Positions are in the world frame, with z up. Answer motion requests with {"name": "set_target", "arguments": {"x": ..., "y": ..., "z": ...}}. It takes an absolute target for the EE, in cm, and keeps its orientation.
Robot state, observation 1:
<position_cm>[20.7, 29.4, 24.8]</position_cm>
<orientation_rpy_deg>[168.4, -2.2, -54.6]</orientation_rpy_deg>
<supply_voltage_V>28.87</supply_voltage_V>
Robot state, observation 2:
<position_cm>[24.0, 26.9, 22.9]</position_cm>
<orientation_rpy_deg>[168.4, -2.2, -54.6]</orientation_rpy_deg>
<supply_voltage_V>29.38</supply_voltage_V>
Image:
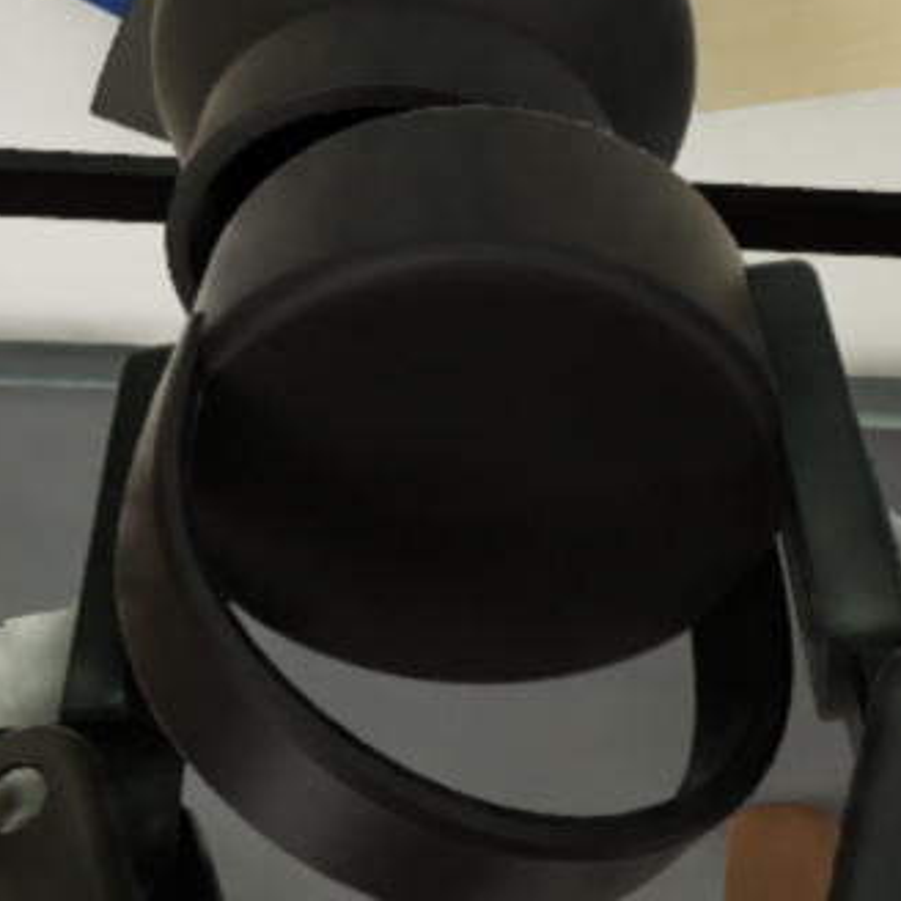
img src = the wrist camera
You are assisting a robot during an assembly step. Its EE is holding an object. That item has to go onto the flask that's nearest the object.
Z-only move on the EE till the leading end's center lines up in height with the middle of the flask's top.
{"name": "set_target", "arguments": {"x": 24.0, "y": 26.9, "z": 22.2}}

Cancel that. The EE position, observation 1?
[20.7, 29.4, 24.8]

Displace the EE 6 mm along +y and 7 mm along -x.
{"name": "set_target", "arguments": {"x": 23.3, "y": 27.5, "z": 22.9}}
